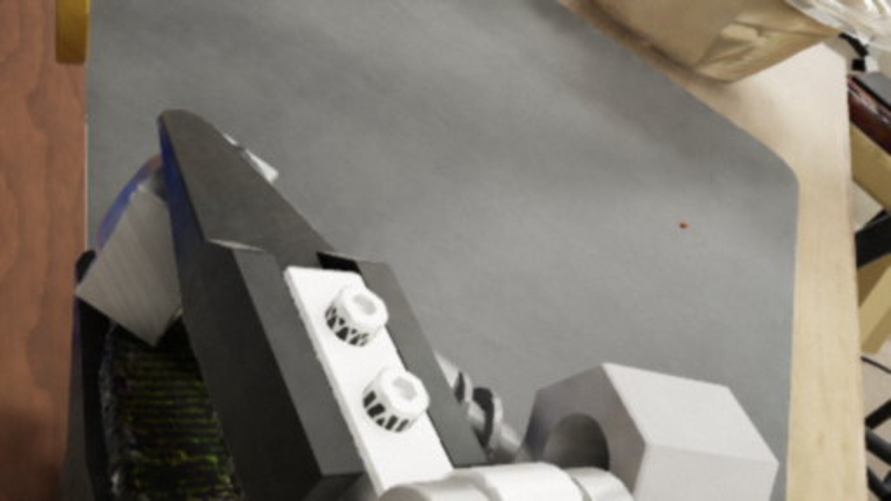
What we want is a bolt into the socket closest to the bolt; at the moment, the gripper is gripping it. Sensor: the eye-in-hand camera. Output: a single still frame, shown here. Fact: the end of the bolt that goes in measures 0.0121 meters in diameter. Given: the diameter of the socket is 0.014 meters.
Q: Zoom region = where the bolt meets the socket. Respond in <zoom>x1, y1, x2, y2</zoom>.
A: <zoom>410, 261, 650, 501</zoom>
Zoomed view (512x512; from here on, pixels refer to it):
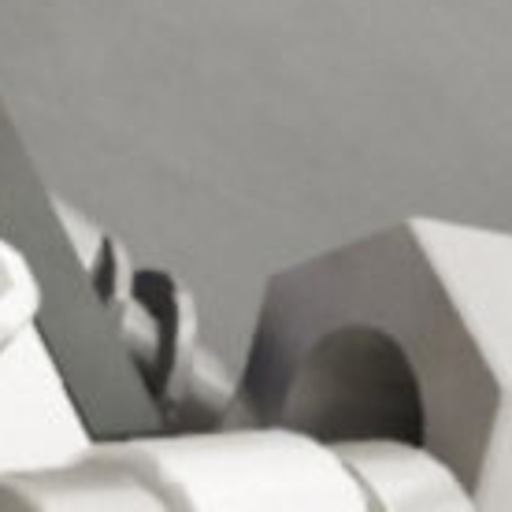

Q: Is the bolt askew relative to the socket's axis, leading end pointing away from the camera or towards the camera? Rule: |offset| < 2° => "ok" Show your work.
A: If it were straight, the bolt would be seen about 54° from end-on
It's seen about 72° from end-on
Its back end leans 72 - 54 = 18° away from the camera, so its leading end points towards the camera
So: towards

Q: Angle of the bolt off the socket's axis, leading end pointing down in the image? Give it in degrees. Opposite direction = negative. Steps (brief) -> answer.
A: Leading end at (242, 439)
10 mm back along its center line: (116, 353)
If it were straight, that would be at (112, 423)
The difference has a component of 70.3 px up in the image
At about 16.28 px/mm, that's 70.3 / 16.28 = 4.3 mm
Its back end leans asin(4.3 / 10) = 25° that way, so its leading end points down in the image
So: +25

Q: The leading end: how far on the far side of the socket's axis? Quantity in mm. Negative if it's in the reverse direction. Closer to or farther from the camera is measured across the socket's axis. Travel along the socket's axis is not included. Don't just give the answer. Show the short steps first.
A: Leading end at (242, 439), socket at (348, 437)
Gap along the axis ≈ 2.2 mm
Pushed straight in, it lands at (270, 443)
Its miss has a component of 77.2 px away from the camera
Scale that way ≈ 9.84 px/mm
Offset = 77.2 / 9.84 = 7.8 mm
So: +7.8
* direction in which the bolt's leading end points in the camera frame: [0.81, 0.57, 0.13]
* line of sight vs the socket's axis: 51°
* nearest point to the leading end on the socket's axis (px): (320, 434)
